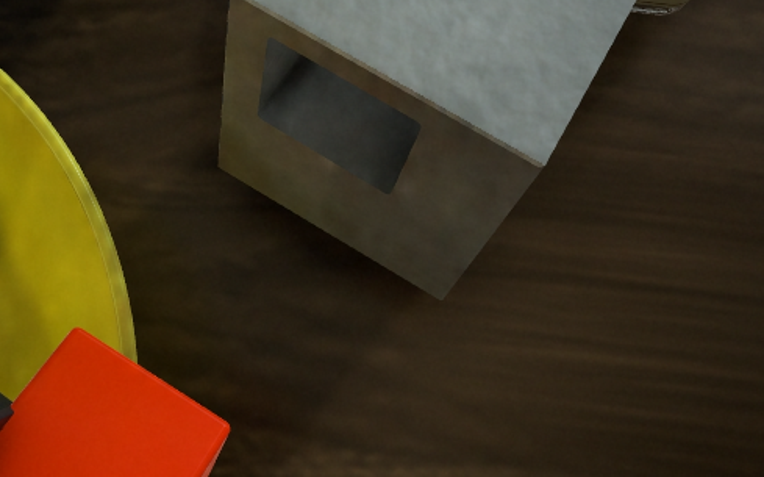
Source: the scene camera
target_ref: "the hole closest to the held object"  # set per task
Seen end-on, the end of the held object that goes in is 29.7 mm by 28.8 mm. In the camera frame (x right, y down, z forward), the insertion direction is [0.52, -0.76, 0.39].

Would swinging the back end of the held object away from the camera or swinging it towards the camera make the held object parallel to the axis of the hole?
Away

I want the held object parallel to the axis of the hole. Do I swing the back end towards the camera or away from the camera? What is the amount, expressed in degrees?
Away, 14°

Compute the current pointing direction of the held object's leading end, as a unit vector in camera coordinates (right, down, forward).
[0.47, -0.64, 0.61]

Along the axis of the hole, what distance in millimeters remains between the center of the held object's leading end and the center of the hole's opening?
61 mm

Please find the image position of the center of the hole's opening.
[332, 120]

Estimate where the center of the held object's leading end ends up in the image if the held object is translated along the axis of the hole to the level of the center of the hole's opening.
[329, 130]

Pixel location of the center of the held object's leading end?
[142, 409]

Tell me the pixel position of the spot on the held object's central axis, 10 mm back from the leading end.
[107, 459]

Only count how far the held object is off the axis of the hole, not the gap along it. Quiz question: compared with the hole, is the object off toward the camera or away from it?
Away from it

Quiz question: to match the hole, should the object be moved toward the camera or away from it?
Toward it
